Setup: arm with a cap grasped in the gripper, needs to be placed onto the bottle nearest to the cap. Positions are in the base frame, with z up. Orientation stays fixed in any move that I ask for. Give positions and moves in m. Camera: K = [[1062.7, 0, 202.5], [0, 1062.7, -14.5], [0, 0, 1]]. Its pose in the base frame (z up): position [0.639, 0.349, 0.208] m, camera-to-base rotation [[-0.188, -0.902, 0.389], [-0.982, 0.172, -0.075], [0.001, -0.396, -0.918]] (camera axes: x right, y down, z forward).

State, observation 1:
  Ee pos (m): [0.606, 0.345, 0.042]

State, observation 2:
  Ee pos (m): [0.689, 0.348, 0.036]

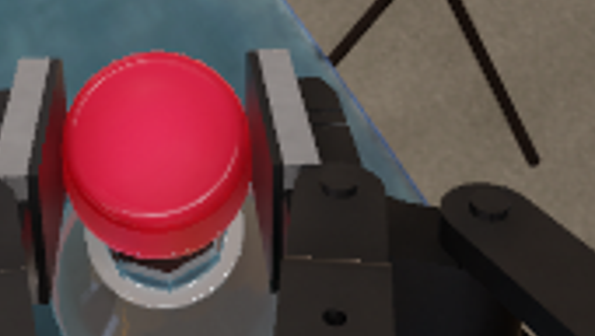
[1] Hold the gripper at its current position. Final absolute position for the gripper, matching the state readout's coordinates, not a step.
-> [0.689, 0.348, 0.036]
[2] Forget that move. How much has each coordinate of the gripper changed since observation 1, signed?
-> [0.083, 0.003, -0.006]
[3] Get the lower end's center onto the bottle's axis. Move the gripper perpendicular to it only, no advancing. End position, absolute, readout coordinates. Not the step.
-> [0.685, 0.349, 0.036]
